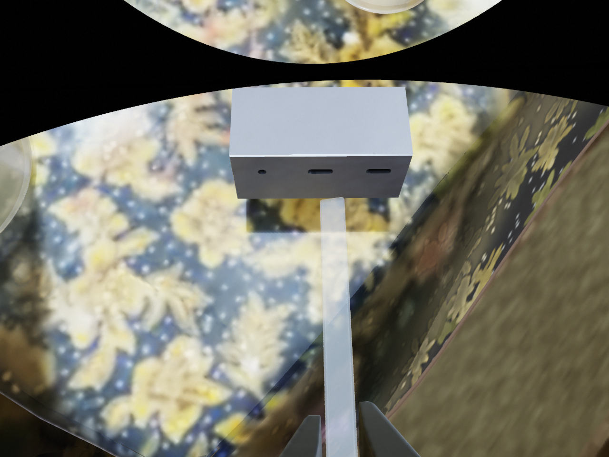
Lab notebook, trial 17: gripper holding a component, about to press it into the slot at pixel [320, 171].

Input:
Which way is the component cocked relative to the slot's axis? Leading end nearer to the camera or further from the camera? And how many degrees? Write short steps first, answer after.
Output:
Leading end at (332, 199)
50 mm back along its center line: (339, 371)
If it were straight, that would be at (339, 377)
The difference has a component of 4.5 px nearer to the camera
At about 0.84 px/mm, that's 4.5 / 0.84 = 5.4 mm
Its rear end leans asin(5.4 / 50) = 6° that way, so its leading end points further from the camera
Answer: Further, 6°
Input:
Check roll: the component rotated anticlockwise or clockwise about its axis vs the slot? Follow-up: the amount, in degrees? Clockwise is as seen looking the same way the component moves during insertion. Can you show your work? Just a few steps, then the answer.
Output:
Across its leading end, its midline runs from (320, 200) to (344, 197)
Matched to the slot, that would run from (319, 199) to (344, 199)
So it's rolled about 14° anticlockwise
Answer: Anticlockwise, 14°
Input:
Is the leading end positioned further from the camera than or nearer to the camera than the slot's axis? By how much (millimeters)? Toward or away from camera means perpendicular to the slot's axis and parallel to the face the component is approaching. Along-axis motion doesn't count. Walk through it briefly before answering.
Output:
Leading end at (332, 199), slot at (320, 171)
Gap along the axis ≈ 14.3 mm
Pushed straight in, it lands at (330, 156)
Its miss has a component of 14.3 px nearer to the camera
Scale that way ≈ 1.78 px/mm
Offset = 14.3 / 1.78 = 8.0 mm
Answer: Nearer, 8.0 mm
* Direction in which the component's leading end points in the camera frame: [-0.01, -0.85, 0.53]
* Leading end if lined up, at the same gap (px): (321, 212)
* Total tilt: 6°
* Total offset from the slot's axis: 8.6 mm
